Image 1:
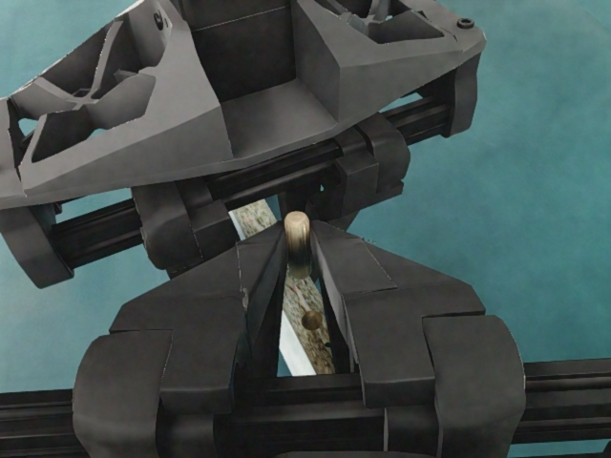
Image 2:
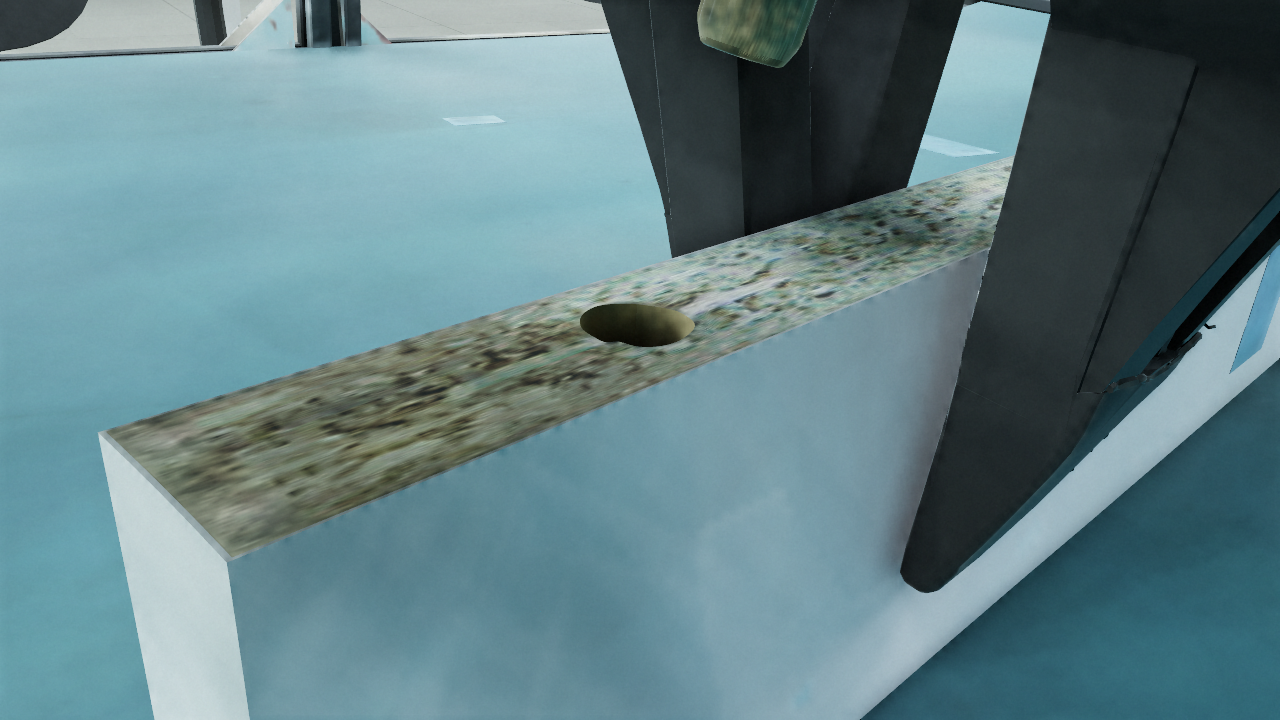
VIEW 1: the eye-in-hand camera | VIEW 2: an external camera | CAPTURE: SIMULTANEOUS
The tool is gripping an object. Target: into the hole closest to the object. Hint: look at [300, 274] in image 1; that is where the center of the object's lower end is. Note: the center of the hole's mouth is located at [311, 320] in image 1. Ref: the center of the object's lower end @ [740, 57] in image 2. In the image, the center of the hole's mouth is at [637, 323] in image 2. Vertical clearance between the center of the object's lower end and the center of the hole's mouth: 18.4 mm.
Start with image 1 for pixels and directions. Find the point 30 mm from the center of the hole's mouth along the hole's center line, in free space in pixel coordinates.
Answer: [310, 273]
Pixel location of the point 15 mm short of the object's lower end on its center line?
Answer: [298, 240]
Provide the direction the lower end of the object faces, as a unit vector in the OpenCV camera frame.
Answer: [0.05, 0.81, 0.59]
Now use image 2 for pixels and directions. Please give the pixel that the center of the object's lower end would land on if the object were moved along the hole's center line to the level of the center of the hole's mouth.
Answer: [715, 297]
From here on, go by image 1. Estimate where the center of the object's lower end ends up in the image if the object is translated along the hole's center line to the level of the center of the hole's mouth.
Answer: [302, 302]
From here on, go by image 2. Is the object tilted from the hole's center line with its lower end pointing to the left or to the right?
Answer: Left
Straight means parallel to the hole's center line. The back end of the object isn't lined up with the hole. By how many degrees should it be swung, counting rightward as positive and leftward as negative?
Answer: -13°
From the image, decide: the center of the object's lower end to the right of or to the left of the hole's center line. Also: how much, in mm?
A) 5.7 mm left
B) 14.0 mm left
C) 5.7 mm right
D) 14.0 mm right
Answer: C
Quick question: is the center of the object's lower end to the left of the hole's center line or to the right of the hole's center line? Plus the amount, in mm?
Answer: 5.7 mm right
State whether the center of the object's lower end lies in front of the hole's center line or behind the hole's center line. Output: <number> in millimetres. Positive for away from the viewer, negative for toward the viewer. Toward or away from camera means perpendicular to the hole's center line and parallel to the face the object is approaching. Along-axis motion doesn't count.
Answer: 6.3
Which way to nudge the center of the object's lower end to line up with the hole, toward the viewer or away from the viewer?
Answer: Toward
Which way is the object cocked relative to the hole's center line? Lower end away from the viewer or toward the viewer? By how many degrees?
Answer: 7 degrees toward
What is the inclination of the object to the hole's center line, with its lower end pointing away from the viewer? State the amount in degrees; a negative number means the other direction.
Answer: -7
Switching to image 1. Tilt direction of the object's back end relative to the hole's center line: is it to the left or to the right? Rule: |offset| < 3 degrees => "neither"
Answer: neither
